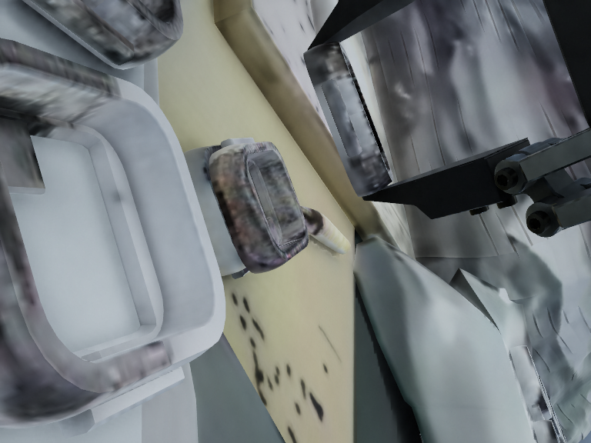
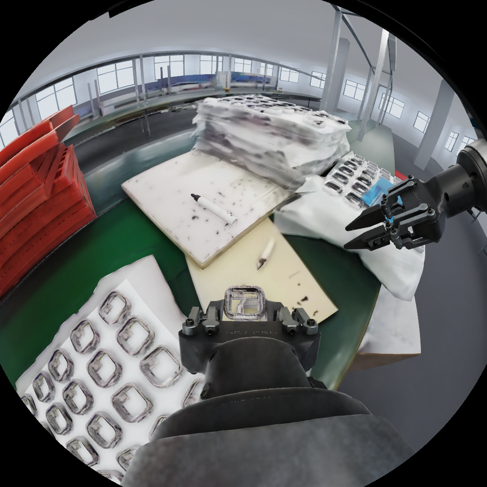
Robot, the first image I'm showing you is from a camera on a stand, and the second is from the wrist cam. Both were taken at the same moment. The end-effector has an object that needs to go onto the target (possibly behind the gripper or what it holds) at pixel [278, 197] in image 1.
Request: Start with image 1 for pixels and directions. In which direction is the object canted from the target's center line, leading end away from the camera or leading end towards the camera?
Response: towards

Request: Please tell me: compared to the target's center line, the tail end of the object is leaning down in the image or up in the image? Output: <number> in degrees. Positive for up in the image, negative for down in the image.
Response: 1

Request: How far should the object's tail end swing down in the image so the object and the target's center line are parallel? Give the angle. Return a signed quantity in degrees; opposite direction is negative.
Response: 1
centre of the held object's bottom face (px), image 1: (334, 126)
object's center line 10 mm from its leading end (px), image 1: (363, 115)
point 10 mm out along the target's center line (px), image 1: (305, 188)
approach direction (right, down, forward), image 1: [-0.91, 0.32, 0.28]
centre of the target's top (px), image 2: (255, 312)
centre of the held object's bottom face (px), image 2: (244, 304)
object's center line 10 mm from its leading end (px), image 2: (245, 300)
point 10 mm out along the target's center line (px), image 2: (256, 309)
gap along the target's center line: 2.66 cm
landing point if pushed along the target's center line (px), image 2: (243, 311)
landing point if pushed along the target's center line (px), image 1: (263, 153)
